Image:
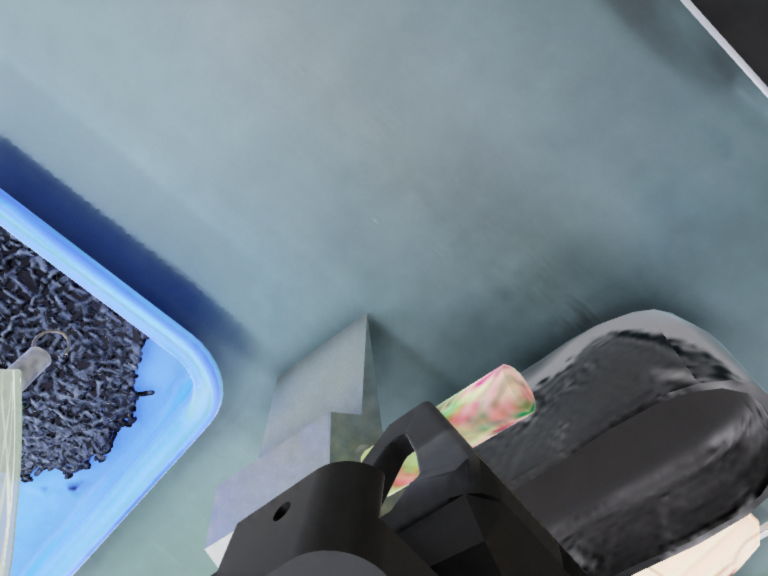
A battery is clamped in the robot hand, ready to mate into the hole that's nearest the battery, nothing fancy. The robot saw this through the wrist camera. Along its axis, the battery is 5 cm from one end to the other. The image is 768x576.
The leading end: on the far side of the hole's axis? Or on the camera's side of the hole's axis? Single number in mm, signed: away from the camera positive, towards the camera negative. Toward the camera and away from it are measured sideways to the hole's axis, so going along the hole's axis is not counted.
-2.8
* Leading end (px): (374, 474)
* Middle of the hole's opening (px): (374, 470)
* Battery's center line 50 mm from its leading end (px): (522, 385)
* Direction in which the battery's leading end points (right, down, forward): [-0.75, 0.56, 0.36]
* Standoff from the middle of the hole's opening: 1.1 mm
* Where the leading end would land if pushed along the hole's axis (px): (371, 476)
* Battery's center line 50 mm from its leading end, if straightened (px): (522, 386)
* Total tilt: 0.3 degrees
